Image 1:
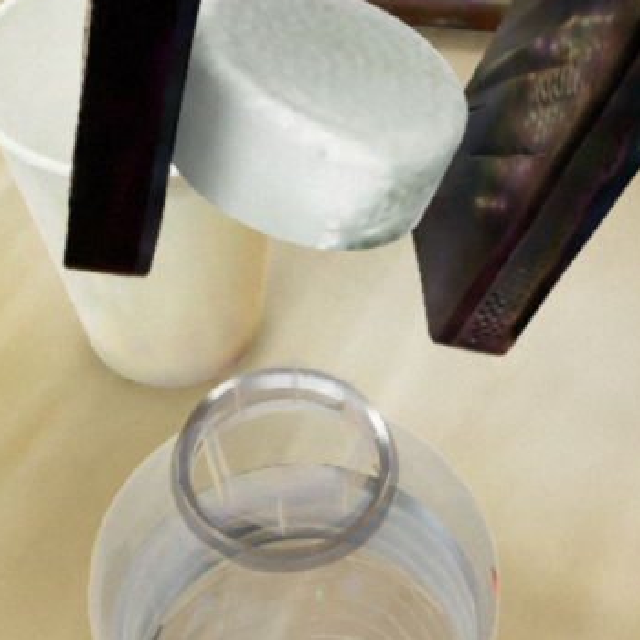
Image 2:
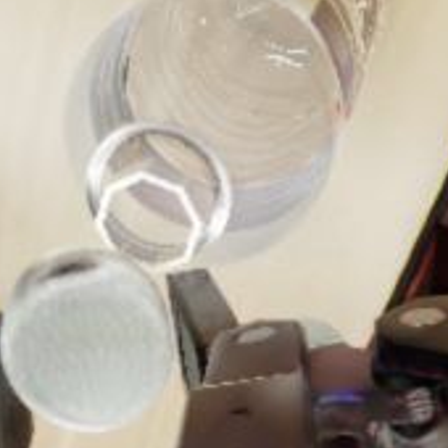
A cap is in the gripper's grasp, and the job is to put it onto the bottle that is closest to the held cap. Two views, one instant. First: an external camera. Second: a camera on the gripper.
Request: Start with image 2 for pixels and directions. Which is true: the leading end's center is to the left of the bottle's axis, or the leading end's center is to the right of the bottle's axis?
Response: Right
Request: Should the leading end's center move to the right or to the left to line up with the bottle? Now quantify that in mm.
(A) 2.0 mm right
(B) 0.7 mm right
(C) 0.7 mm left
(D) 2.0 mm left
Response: D
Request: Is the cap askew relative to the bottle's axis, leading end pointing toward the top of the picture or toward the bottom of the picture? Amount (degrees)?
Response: 12 degrees down
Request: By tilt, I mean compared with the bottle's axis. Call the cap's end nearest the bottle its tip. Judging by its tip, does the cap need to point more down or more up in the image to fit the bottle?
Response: up
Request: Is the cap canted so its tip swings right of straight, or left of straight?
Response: Left
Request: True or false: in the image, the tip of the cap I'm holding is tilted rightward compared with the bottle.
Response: False
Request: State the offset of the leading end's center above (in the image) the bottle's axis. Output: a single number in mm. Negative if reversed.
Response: 1.6
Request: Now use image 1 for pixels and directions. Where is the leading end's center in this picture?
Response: (296, 155)
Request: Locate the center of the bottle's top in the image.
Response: (287, 428)
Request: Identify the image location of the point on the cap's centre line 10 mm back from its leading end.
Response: (328, 63)
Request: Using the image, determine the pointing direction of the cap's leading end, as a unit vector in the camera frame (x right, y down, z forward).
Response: [-0.32, 0.66, 0.68]
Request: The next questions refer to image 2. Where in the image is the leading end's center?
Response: (87, 326)
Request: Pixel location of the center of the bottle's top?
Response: (147, 224)
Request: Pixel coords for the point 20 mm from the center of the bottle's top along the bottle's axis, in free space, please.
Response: (118, 268)
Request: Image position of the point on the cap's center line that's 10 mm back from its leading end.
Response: (84, 346)
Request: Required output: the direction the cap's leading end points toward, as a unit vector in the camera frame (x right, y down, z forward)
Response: [-0.02, -0.33, 0.94]
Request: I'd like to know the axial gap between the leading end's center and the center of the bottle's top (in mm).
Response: 44.1
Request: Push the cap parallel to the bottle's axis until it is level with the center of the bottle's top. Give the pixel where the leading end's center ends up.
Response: (157, 217)
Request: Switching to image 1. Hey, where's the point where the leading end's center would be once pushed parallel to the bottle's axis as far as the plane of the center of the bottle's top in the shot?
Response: (306, 419)
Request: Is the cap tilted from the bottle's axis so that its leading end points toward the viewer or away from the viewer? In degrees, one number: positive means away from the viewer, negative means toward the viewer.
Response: -9
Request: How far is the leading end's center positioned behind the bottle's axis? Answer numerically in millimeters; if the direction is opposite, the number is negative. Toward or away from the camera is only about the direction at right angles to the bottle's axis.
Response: 1.1
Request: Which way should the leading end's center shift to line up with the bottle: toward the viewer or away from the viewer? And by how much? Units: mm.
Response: 1.1 mm toward
